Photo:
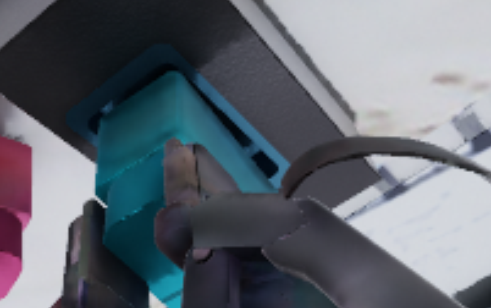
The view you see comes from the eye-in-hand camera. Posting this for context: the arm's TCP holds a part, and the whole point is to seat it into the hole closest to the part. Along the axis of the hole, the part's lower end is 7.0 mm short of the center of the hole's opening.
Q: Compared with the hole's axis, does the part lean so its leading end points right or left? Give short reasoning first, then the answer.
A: Leading end at [193, 160]
10 mm back along its center line: [194, 178]
If it were straight, that would be at [198, 181]
The difference has a component of 3.0 px left
At about 3.05 px/mm, that's 3.0 / 3.05 = 1.0 mm
Its tail end leans asin(1.0 / 10) = 6° that way, so its leading end points right
Answer: Right
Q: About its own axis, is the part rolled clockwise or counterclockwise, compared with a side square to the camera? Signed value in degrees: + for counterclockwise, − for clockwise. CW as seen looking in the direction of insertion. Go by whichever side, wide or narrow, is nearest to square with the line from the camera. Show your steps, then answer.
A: Across its leading end, its midline runs from [155, 183] to [233, 136]
Square to the camera, that would run from [145, 164] to [241, 157]
So it's rolled about 32° counterclockwise
Answer: 32
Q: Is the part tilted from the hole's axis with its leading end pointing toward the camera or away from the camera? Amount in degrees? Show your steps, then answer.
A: Leading end at [193, 160]
10 mm back along its center line: [194, 178]
If it were straight, that would be at [198, 181]
The difference has a component of 3.2 px toward the camera
At about 2.14 px/mm, that's 3.2 / 2.14 = 1.5 mm
Its tail end leans asin(1.5 / 10) = 9° that way, so its leading end points away from the camera
Answer: 9° away
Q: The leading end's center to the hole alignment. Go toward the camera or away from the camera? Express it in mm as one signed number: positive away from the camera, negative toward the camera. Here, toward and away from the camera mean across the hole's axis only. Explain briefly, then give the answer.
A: Leading end at [193, 160], hole at [189, 148]
Gap along the axis ≈ 7.0 mm
Pushed straight in, it lands at [190, 147]
Its miss has a component of 1.3 px toward the camera
Scale that way ≈ 2.13 px/mm
Offset = 1.3 / 2.13 = 0.6 mm
Answer: 0.6
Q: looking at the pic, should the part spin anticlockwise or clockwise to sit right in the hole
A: anticlockwise
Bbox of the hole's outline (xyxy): [82, 58, 282, 220]
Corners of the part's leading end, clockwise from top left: [94, 120], [175, 66], [283, 196], [208, 238]
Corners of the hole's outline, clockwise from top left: [82, 124], [168, 58], [282, 170], [205, 220]
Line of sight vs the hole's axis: 43°
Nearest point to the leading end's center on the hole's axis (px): [192, 162]
